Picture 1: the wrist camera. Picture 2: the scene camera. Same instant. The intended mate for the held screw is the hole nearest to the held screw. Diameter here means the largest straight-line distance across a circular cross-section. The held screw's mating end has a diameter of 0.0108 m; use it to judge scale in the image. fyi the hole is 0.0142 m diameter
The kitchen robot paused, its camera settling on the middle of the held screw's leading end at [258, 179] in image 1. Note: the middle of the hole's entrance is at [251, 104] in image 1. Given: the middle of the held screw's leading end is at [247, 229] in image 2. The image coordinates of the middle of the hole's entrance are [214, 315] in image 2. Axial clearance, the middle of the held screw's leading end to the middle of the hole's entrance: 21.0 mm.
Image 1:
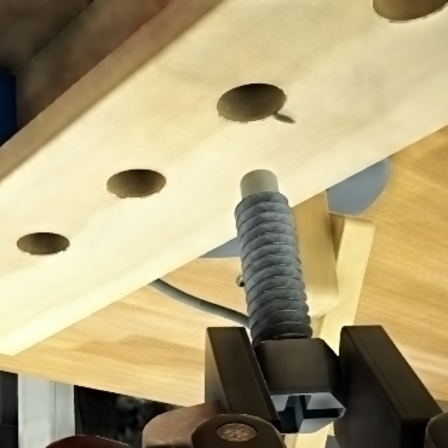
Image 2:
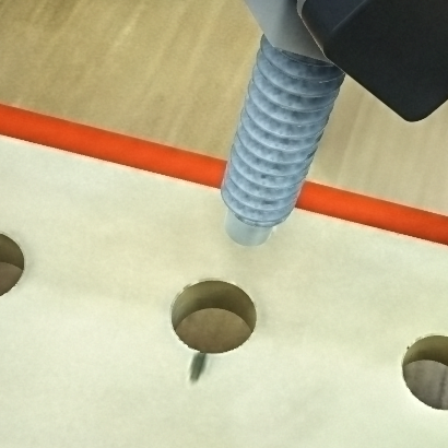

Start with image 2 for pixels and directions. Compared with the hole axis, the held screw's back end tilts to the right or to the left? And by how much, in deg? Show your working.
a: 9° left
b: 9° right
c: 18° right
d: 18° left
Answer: Leading end at [247, 229]
30 mm back along its center line: [295, 82]
If it were straight, that would be at [257, 89]
The difference has a component of 37.6 px to the right
At about 8.11 px/mm, that's 37.6 / 8.11 = 4.6 mm
Its back end leans asin(4.6 / 30) = 9° that way, so its leading end points to the left
Answer: b

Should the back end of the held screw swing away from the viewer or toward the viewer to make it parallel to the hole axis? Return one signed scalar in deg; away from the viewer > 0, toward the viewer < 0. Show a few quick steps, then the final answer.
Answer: If it were straight, the held screw would be seen about 35° from end-on
It's seen about 40° from end-on
Its back end leans 40 - 35 = 5° away from the viewer, so its leading end points toward the viewer
Answer: -5

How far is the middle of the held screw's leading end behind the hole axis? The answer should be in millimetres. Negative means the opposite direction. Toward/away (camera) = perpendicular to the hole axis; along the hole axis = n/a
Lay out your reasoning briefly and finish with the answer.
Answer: Image 2: leading end at [247, 229], hole at [214, 315]
Image 1: leading end at [258, 179], hole at [251, 104]
Let g be the gap along the axis, d the offset away from image 2's camera, and s the offset to the right in image 2
s ≈ 4.5 mm
In image 2 it looks 13.2 mm out along the axis: 0.49 g + 0.87 d - 0.03 s = 13.2
In image 1 it looks 14.6 mm out along the axis: 0.84 g - 0.32 d - 0.44 s = 14.6
Solving: g = 21.1 mm, d = 3.5 mm
Answer: 3.5
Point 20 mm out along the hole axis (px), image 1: [260, 188]
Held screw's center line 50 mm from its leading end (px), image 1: [292, 408]
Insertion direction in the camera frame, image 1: [-0.04, -0.94, 0.33]
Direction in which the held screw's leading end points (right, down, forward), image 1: [-0.03, -0.87, 0.49]
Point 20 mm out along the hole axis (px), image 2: [215, 250]
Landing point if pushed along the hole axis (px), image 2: [241, 299]
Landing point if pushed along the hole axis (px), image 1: [248, 89]
